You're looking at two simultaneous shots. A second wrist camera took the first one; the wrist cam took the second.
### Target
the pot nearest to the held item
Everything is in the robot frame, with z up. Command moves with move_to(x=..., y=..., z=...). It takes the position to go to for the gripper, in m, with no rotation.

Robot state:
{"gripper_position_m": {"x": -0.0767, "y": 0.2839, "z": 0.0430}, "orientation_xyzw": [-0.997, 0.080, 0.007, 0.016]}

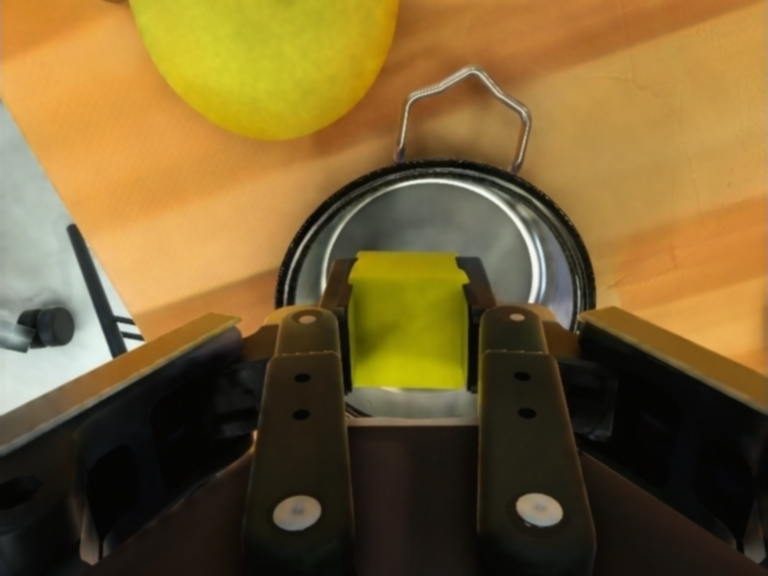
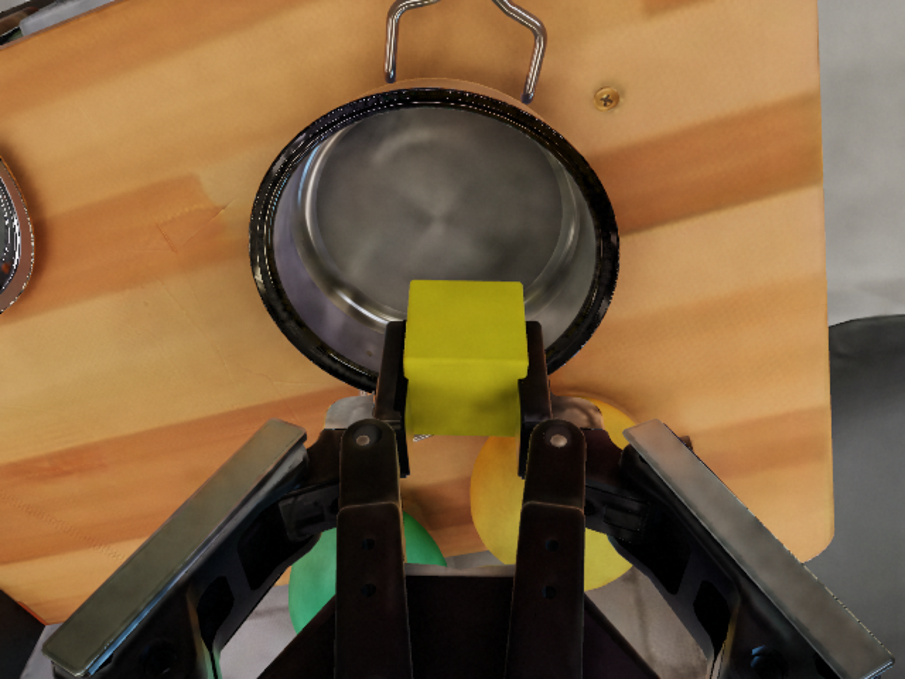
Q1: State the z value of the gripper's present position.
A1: 0.0430
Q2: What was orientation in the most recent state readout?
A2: [-0.997, 0.080, 0.007, 0.016]
